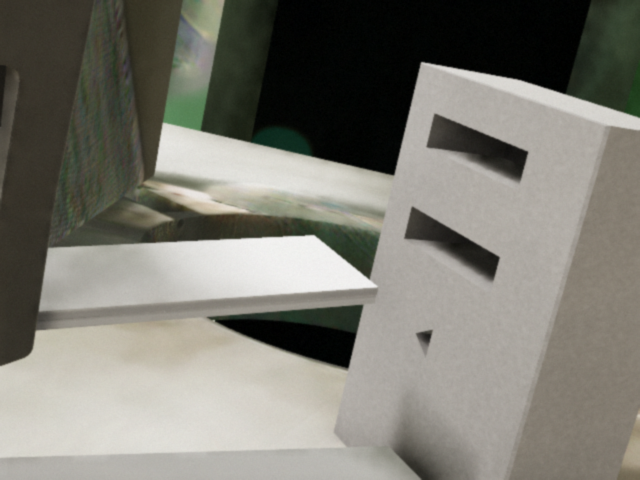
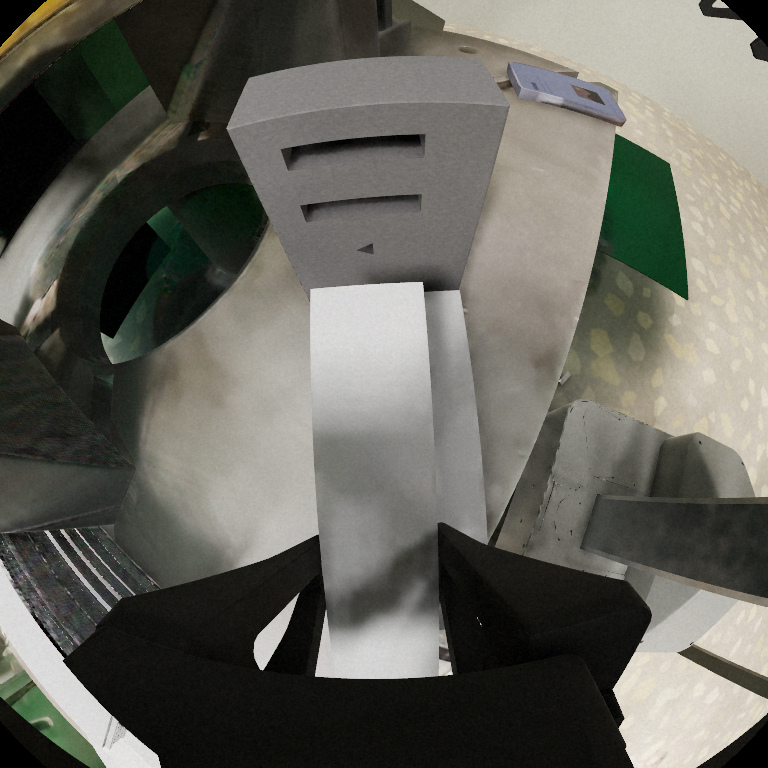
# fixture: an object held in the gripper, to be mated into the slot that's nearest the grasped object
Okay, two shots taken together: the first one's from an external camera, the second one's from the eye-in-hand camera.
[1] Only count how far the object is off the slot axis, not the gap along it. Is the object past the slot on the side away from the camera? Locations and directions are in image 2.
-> Yes

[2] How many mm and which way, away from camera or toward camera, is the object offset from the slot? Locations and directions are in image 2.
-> 7 mm away from the camera.

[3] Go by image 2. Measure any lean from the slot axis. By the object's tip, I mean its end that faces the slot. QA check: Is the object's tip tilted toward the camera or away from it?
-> The tip is tilted 7° toward the camera.
